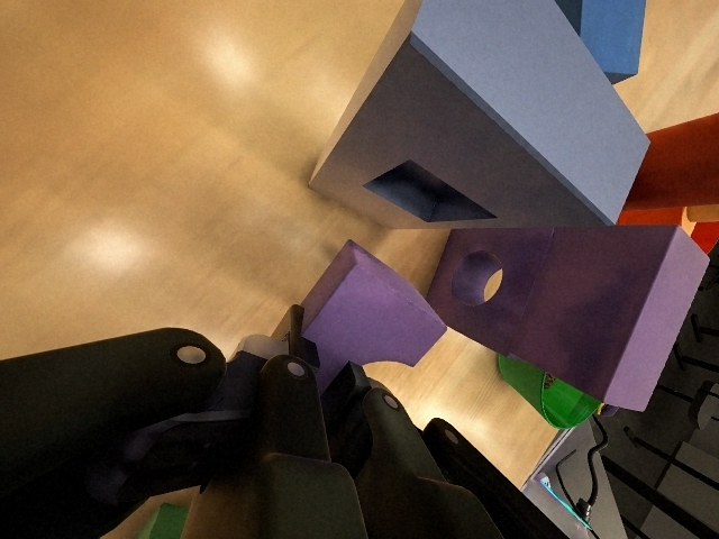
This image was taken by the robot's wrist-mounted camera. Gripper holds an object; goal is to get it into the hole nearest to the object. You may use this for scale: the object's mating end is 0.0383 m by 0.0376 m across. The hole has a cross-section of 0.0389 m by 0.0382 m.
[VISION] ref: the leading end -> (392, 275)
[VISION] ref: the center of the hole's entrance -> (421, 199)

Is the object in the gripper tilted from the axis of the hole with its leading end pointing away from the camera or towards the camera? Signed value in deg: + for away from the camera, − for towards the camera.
-8
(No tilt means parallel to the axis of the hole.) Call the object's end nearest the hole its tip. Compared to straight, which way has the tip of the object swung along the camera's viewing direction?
Toward the camera
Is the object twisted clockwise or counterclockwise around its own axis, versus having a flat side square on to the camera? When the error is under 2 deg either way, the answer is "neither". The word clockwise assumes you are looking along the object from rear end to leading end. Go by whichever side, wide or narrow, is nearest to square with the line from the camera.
clockwise
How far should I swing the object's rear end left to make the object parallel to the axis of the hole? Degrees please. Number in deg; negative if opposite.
-17
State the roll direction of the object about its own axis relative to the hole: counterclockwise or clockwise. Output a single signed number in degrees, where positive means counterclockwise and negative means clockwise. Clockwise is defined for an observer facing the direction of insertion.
8
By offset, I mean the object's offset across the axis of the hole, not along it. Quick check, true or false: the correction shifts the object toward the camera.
False
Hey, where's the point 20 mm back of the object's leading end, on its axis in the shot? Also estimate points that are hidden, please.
(360, 314)
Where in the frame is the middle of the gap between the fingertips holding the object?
(306, 336)
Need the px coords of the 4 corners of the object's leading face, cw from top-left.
(349, 237), (412, 283), (451, 327), (356, 262)
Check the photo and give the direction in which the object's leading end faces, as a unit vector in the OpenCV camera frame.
[0.60, -0.78, -0.19]
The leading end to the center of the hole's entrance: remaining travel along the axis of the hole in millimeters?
31 mm
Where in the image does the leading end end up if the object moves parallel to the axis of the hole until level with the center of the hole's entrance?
(423, 197)
